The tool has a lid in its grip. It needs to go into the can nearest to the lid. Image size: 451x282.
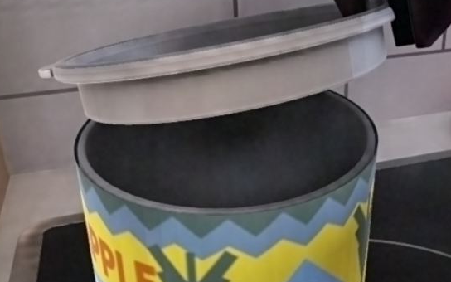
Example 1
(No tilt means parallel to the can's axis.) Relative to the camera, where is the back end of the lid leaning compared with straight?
Away from the camera

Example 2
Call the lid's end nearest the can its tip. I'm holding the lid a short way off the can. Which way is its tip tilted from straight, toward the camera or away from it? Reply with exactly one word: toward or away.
toward

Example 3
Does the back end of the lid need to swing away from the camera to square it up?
No

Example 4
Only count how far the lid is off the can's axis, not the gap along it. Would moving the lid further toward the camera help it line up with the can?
No

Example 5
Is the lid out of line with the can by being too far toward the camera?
Yes

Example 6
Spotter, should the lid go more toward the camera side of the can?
No

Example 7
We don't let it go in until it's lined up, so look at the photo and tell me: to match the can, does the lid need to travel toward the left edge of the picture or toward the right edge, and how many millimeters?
Toward the left edge, 1.9 mm

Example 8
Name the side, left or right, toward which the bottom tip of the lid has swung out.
right
